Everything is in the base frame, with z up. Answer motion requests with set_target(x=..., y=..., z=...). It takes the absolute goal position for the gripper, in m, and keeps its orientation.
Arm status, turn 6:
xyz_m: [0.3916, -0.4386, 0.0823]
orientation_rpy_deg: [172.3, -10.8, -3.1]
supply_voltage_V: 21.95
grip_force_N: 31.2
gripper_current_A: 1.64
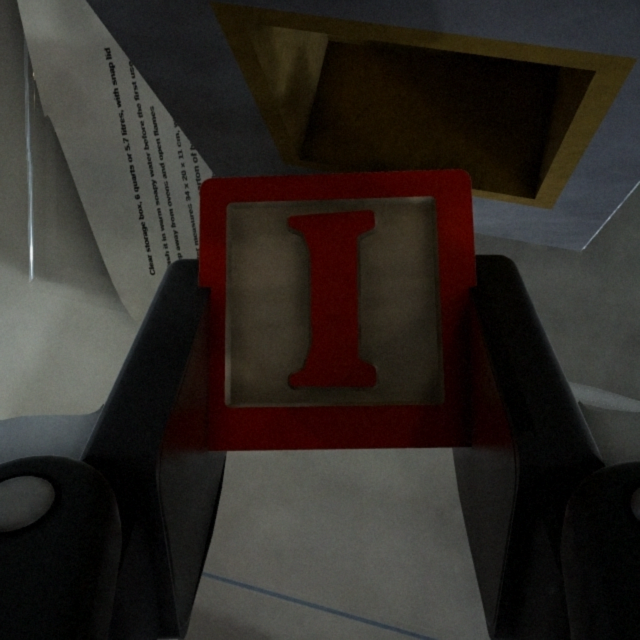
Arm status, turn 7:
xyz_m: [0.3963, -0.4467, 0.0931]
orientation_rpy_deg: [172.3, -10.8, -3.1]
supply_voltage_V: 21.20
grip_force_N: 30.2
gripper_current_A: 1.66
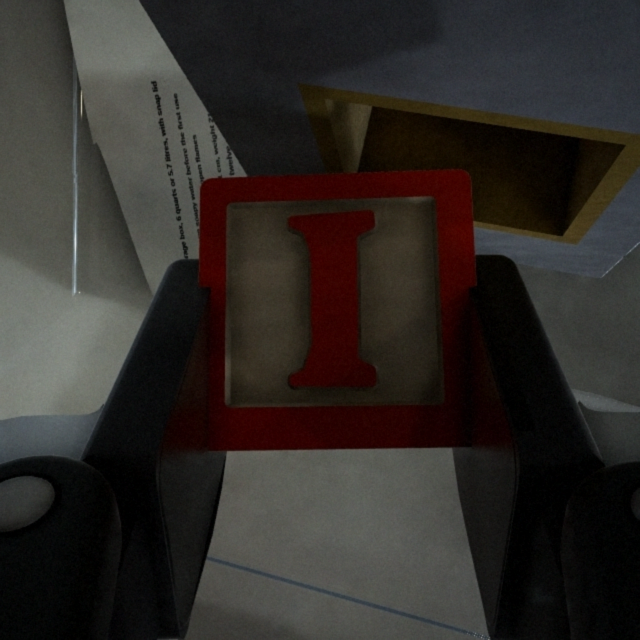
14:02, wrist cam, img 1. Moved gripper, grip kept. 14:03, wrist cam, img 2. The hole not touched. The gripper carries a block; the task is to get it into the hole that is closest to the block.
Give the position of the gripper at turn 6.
[0.3916, -0.4386, 0.0823]
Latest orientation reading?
[172.3, -10.8, -3.1]
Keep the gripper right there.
set_target(x=0.3963, y=-0.4467, z=0.0931)
